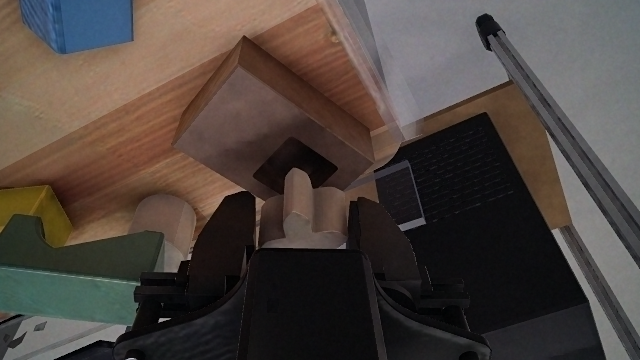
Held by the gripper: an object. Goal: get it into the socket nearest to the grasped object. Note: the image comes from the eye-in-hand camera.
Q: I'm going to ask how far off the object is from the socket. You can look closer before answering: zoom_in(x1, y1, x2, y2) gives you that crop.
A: zoom_in(240, 100, 430, 290)
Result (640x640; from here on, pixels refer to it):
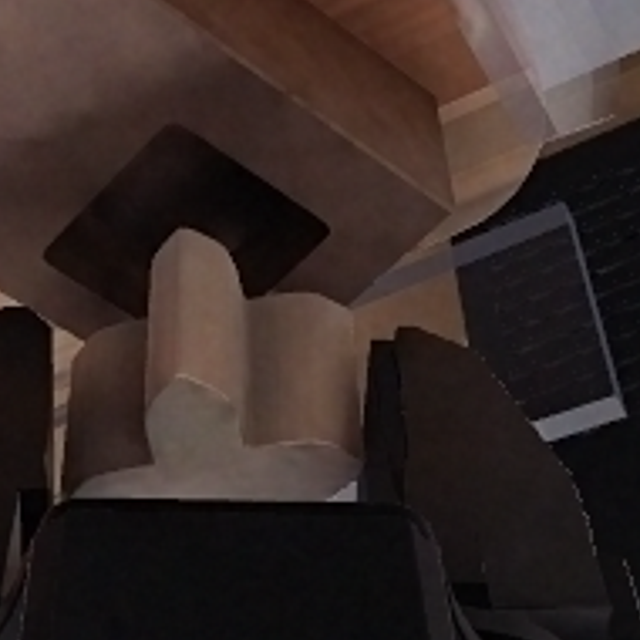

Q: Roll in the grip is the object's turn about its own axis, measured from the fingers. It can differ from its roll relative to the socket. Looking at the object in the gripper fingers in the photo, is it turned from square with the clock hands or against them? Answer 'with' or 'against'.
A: with

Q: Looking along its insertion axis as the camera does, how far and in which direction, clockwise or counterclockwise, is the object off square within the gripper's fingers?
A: It's 31° clockwise off square in the fingers.

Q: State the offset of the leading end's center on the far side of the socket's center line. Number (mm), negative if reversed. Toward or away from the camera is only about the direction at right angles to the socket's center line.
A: 5.7

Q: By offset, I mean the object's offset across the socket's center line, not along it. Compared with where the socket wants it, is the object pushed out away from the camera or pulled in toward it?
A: Pushed out

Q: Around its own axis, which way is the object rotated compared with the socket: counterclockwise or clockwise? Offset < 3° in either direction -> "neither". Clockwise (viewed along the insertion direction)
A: counterclockwise

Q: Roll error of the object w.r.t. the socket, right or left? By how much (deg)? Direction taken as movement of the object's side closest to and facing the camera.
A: left, 7°

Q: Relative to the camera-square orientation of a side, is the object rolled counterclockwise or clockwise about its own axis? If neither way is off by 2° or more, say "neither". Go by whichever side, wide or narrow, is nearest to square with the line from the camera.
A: clockwise

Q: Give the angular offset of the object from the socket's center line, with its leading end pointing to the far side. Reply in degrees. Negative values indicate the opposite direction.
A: -1
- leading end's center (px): x=210, y=337
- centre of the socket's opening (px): x=185, y=243
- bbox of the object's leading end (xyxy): [66, 221, 357, 442]
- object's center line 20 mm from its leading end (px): x=210, y=460
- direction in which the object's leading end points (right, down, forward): [-0.02, -0.63, 0.78]
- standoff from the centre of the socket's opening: 10.6 mm
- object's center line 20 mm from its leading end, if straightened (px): x=210, y=459
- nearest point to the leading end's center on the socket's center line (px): x=184, y=300
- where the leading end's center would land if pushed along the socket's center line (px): x=210, y=280
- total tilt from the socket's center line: 1°
